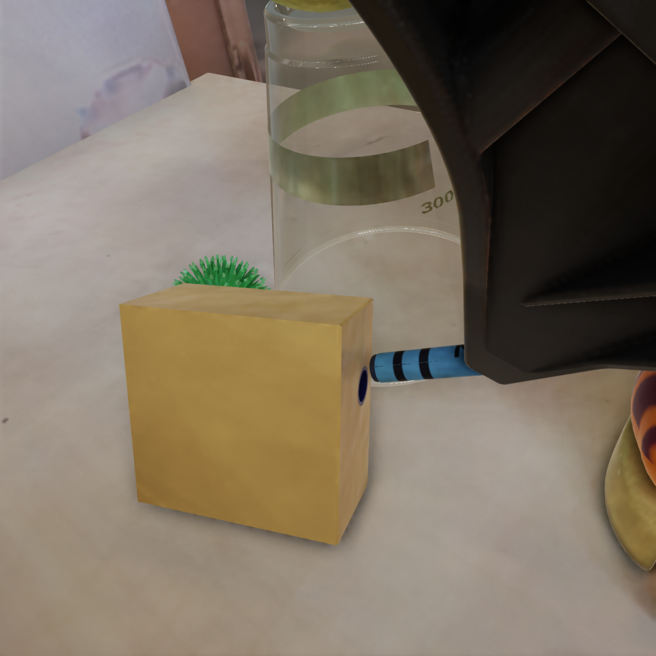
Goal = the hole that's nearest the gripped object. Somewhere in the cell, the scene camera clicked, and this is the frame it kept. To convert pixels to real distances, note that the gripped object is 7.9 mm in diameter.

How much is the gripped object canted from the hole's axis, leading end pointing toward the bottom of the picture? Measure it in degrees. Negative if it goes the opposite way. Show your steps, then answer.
Leading end at (374,368)
20 mm back along its center line: (447,361)
If it were straight, that would be at (451,377)
The difference has a component of 14.4 px toward the top of the picture
At about 3.98 px/mm, that's 14.4 / 3.98 = 3.6 mm
Its rear end leans asin(3.6 / 20) = 10° that way, so its leading end points toward the bottom of the picture
Answer: 10
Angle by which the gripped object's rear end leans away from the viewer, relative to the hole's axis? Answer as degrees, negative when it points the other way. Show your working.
If it were straight, the gripped object would be seen about 78° from end-on
It's seen about 65° from end-on
Its rear end leans 78 - 65 = 13° toward the viewer, so its leading end points away from the viewer
Answer: -13
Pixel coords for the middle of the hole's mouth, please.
(363,385)
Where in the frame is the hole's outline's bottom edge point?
(361,402)
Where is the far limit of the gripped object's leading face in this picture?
(380,368)
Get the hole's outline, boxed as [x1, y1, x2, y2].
[358, 369, 367, 402]
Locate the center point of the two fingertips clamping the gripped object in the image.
(484,354)
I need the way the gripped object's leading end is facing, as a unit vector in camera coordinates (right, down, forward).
[-0.86, 0.12, 0.50]
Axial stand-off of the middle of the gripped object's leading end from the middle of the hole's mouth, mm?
3.1 mm
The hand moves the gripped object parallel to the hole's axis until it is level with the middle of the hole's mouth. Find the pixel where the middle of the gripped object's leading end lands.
(363,367)
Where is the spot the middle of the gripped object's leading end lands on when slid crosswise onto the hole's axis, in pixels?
(374,387)
